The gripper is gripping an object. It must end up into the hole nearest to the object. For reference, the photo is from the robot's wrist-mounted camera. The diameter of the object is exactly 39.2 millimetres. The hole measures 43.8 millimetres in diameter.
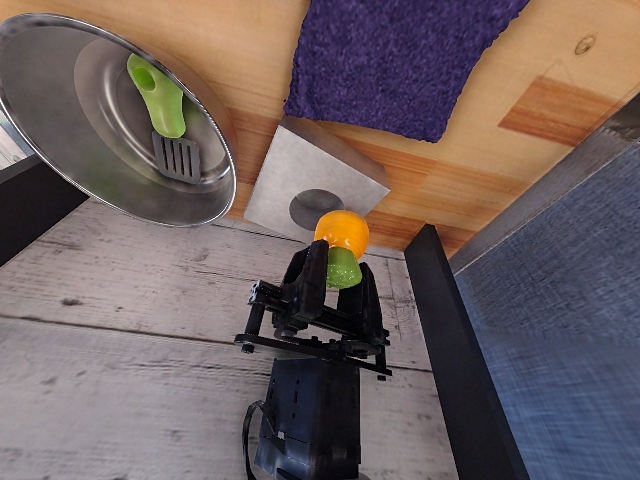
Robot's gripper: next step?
Tilt the object's rear end 4 deg to the right and 5 deg nearer to the camera, pivoting on its leading end. Shift the object 20 mm to the left and 4 mm nearer to the camera. Then push it straight in.
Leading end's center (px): [342, 225]
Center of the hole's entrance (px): [316, 212]
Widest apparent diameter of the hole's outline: 56 px
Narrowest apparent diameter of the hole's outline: 42 px
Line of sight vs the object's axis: 49 deg
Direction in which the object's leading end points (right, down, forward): [0.13, -0.80, 0.59]
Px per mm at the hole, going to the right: 1.3
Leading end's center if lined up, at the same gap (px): [316, 220]
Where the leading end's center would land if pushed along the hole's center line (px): [342, 217]
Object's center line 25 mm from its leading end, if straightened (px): [342, 250]
